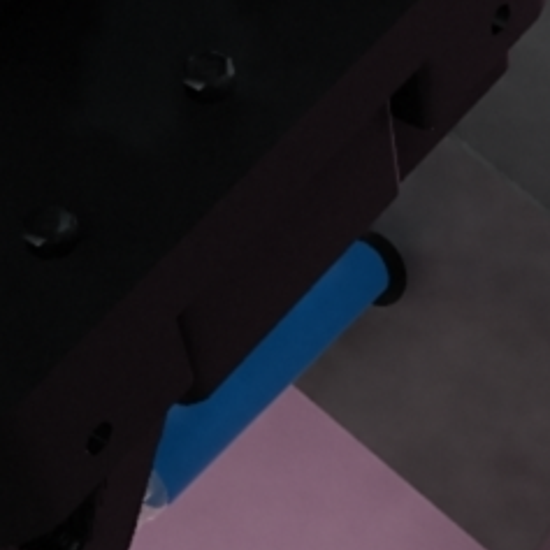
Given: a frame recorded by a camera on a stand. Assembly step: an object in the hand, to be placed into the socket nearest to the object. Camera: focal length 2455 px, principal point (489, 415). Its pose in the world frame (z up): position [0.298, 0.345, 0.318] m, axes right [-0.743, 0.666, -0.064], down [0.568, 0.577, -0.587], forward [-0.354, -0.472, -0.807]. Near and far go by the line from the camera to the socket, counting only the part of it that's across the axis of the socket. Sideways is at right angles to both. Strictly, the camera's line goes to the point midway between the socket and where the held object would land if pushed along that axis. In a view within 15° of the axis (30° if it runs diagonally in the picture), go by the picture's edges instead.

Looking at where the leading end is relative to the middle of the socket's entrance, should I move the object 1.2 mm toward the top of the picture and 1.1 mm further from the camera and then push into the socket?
Not yet. That move goes the wrong way. Tilt the object's tail end 10° toward the top of the picture and 13° nearer to the camera, pivoting on its leading end. Move the object 1.2 mm toward the bottom of the picture and 1.1 mm further from the camera. Then push it straight in.
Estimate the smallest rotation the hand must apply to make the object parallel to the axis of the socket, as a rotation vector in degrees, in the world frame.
[4, -16, 1]
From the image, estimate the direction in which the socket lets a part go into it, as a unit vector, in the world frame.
[-0.89, -0.22, -0.40]
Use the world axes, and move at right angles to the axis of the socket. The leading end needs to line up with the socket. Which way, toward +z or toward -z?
-z
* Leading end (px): (366, 261)
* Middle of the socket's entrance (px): (373, 268)
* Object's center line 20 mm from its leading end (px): (259, 362)
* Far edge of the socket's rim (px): (348, 283)
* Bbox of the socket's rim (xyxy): [340, 230, 406, 306]
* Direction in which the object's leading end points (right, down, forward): [0.58, -0.61, 0.54]
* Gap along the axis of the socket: 1.6 mm
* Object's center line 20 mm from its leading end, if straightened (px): (262, 324)
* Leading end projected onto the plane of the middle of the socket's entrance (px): (374, 256)
